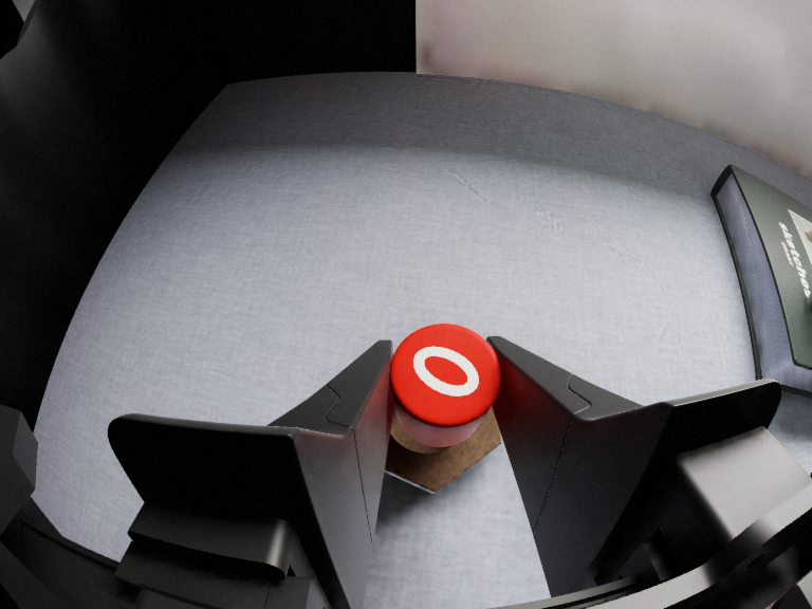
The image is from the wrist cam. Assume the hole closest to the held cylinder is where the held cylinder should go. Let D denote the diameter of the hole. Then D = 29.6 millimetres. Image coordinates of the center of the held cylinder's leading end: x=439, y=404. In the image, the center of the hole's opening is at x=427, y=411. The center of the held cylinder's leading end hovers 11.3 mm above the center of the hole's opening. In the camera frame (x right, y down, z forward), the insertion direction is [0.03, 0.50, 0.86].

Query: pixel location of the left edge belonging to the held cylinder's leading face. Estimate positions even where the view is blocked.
x=395, y=405

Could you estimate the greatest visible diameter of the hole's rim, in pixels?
85 px

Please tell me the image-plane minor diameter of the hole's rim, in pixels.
81 px

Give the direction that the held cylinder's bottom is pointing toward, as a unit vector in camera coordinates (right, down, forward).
[0.03, 0.53, 0.85]

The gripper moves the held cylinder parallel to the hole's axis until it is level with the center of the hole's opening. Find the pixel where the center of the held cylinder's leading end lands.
x=437, y=413

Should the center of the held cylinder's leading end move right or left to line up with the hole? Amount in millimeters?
left, 3.7 mm

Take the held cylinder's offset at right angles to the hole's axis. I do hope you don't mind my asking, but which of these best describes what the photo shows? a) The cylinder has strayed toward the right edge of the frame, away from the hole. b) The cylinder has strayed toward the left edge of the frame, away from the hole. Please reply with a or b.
a

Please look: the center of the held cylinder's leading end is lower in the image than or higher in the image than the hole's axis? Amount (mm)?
lower, 0.6 mm

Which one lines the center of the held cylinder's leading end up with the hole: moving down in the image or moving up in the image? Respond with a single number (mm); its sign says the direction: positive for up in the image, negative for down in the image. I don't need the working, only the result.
0.6

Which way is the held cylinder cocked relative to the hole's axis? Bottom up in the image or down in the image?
down

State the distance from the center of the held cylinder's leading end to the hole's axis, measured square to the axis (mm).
3.7 mm

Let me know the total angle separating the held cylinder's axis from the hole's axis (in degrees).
2°
